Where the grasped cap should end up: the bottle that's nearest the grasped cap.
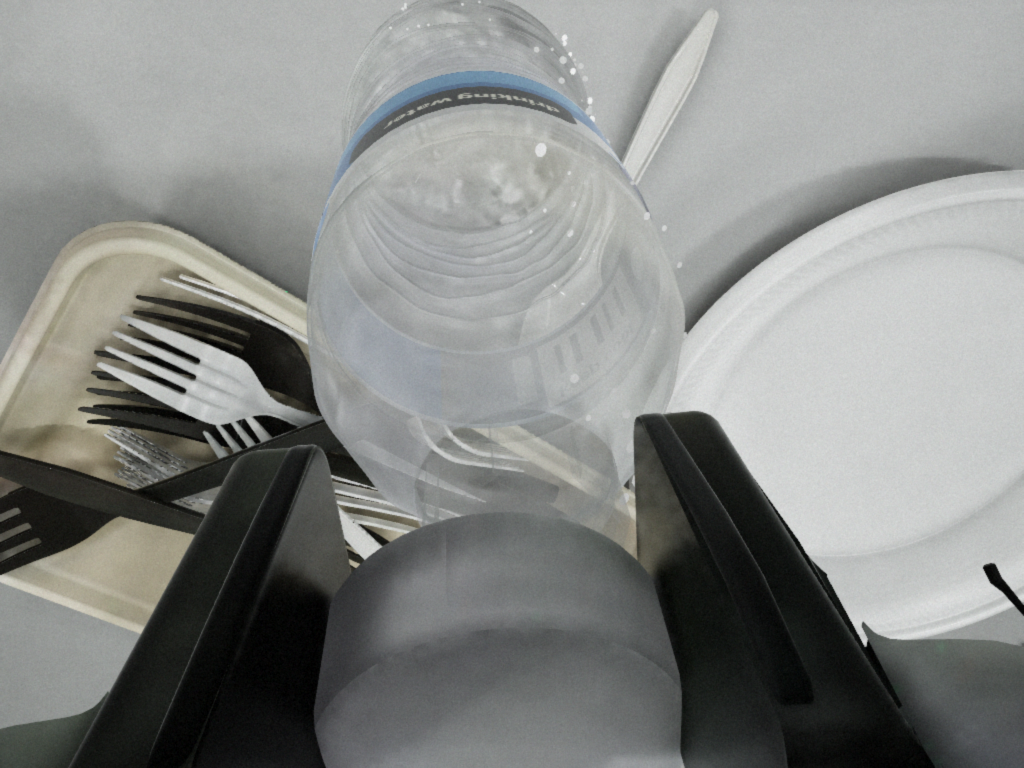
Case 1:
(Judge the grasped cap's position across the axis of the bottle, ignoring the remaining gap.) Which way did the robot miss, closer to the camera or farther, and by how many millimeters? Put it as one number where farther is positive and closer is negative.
-7.6 mm

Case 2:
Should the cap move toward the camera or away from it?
away

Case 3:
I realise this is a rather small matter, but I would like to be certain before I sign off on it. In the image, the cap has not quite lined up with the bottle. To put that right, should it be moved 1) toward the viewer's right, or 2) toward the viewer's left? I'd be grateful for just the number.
1
